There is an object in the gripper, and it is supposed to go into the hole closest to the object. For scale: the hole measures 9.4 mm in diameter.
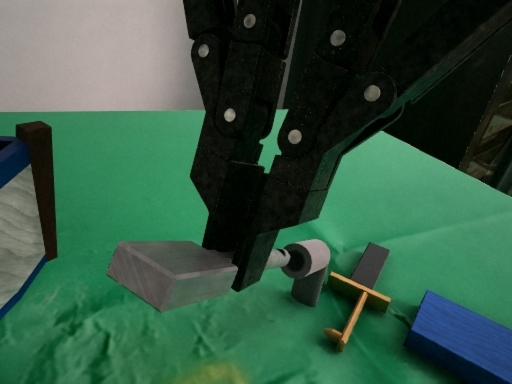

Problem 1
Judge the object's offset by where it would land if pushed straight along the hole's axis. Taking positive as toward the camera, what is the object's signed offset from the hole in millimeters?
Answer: +2.8 mm

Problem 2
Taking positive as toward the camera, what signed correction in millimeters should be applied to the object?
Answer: -2.8 mm

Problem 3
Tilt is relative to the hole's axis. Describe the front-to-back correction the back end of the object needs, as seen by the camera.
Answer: Leaning away from the camera

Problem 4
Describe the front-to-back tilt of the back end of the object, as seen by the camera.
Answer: Leaning toward the camera

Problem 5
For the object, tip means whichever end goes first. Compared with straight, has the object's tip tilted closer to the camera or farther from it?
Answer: Farther from the camera.

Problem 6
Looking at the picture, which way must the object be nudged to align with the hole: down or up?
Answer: Down

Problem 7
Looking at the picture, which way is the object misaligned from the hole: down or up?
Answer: Up

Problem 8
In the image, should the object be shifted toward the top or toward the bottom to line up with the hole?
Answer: Toward the bottom

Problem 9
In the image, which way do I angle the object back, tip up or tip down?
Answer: Tip up

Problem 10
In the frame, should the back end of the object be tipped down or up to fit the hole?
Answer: down
